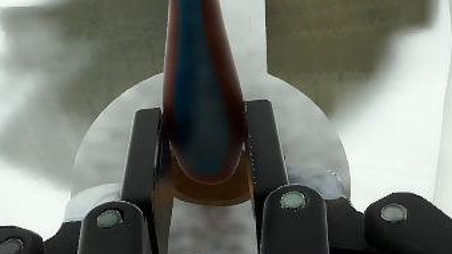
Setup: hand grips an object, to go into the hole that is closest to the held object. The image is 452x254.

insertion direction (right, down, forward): [0.01, 0.69, 0.72]
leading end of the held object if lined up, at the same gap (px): [210, 167]
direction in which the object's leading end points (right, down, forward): [0.02, 0.73, 0.69]

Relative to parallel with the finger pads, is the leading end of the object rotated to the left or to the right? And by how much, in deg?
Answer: left, 3°
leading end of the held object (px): [208, 178]

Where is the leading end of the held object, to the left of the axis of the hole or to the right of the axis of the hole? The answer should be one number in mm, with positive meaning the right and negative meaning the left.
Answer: -0.5

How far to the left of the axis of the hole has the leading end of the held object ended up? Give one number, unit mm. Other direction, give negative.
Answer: 0.5

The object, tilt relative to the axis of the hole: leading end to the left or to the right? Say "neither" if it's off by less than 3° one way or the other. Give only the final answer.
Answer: neither
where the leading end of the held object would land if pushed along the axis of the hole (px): [209, 184]

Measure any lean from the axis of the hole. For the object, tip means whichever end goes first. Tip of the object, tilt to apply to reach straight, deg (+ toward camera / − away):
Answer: -3°

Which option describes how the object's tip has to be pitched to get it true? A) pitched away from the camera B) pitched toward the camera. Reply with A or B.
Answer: A

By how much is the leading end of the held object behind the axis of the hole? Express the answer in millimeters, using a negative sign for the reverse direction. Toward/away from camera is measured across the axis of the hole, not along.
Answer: -3.3

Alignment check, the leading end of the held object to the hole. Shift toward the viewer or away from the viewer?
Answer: away
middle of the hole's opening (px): [210, 173]
